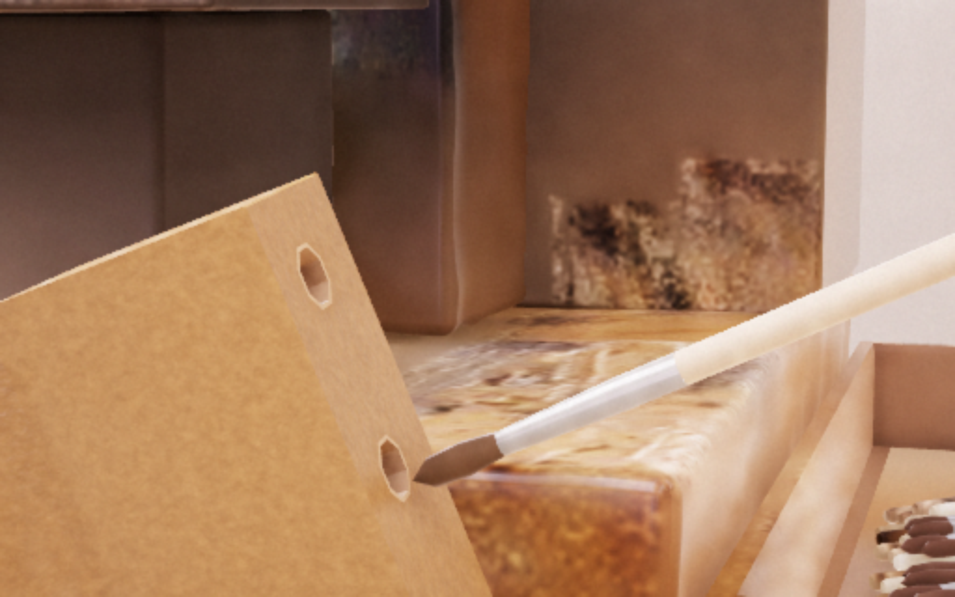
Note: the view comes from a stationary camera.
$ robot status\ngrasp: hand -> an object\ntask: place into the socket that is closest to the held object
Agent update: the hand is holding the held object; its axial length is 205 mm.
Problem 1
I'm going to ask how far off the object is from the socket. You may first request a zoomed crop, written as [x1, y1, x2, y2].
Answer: [340, 380, 530, 570]
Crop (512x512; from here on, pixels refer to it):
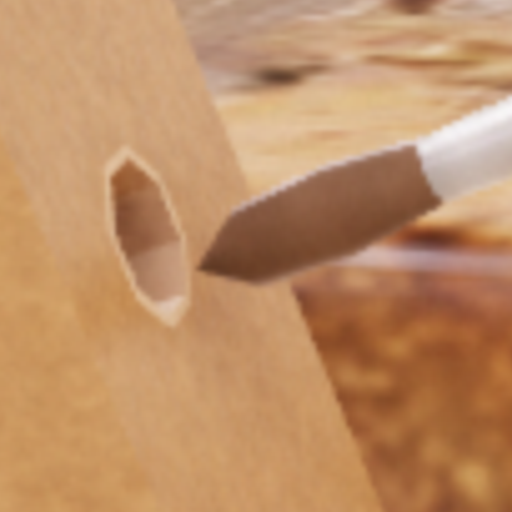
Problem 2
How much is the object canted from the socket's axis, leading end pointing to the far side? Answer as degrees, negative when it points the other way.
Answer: 0
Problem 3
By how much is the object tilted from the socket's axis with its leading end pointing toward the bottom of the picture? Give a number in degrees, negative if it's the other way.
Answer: 4
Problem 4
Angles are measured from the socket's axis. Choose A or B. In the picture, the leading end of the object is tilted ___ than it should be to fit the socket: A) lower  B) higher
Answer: A
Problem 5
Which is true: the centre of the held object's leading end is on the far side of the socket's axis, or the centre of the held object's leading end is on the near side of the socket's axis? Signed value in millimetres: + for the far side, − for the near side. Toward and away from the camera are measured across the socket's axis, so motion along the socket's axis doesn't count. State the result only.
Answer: 3.1
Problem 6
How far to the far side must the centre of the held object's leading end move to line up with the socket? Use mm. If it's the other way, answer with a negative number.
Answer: -3.1
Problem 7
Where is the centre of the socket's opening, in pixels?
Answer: (148, 236)
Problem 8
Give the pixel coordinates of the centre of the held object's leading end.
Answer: (195, 270)
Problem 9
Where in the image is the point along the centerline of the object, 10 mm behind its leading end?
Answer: (326, 215)
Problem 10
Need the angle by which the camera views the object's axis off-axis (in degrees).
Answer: 68
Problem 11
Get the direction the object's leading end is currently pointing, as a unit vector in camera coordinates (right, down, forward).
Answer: [-0.87, 0.39, 0.29]
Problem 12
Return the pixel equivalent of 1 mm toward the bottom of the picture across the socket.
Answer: 15.2
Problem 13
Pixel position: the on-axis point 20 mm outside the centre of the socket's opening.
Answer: (422, 146)
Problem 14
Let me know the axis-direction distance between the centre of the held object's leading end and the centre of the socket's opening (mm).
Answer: 1.2
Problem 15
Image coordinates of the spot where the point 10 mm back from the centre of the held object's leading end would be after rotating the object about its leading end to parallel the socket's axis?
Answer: (330, 226)
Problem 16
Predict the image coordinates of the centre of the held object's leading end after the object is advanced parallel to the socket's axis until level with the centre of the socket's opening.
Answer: (179, 275)
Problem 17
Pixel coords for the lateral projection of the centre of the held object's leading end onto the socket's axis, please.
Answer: (164, 230)
